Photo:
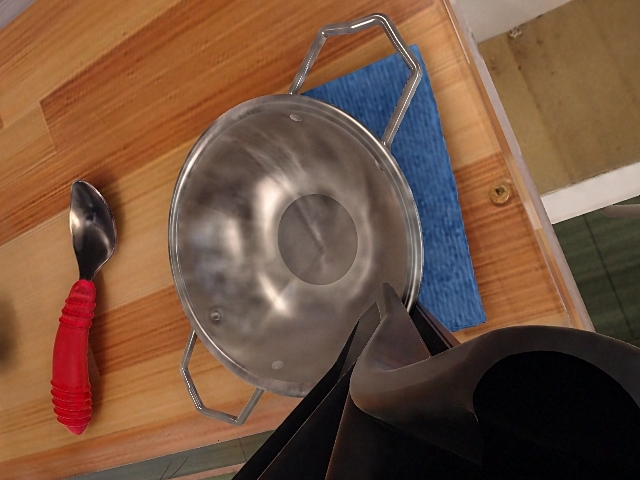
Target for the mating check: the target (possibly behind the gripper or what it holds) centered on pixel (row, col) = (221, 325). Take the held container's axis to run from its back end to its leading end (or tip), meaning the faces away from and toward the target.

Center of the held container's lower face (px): [316, 239]
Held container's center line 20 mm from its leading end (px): [287, 246]
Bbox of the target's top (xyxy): [189, 40, 495, 368]
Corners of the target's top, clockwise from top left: [189, 133], [420, 40], [495, 331], [247, 368]
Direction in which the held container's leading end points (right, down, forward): [0.48, -0.11, 0.87]
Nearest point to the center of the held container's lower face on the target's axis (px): [316, 222]
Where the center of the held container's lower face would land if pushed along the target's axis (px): [324, 238]
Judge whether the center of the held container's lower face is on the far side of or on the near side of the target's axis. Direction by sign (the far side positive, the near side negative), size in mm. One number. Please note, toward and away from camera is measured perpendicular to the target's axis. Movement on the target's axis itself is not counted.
1
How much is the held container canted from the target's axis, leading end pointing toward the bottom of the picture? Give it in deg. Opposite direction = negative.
-1
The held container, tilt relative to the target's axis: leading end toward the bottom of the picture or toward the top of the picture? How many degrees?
Up, 1°
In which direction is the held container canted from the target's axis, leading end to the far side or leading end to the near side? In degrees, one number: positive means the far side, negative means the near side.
-9
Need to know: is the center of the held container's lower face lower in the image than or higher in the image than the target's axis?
Lower
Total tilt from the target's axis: 9°
